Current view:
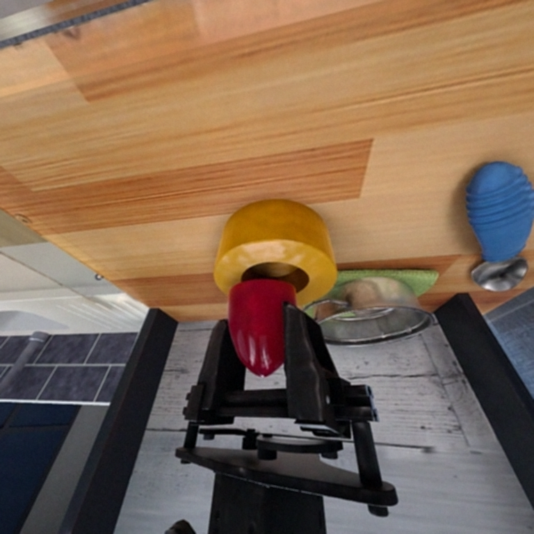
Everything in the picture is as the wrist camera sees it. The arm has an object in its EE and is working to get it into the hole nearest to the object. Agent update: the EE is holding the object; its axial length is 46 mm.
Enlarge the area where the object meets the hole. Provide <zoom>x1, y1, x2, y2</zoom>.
<zoom>190, 230, 370, 410</zoom>
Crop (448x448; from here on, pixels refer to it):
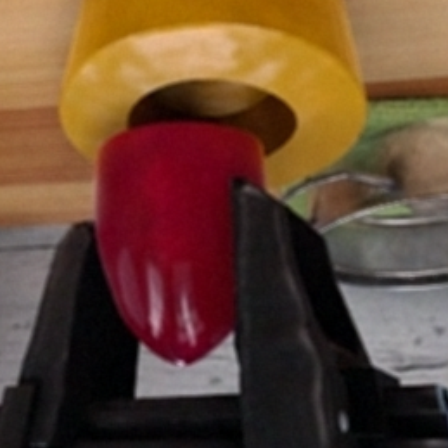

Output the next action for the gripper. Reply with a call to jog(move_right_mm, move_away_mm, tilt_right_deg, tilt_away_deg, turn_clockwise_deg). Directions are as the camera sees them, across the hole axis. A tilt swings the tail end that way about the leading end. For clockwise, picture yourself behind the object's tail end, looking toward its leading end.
jog(7.9, -3.0, -5, -7, 0)
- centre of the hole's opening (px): (211, 131)
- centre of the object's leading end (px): (179, 157)
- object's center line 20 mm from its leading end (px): (183, 237)
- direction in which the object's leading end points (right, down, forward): [-0.06, -0.87, 0.49]
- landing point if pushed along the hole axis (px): (180, 136)
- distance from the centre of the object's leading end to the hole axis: 8 mm
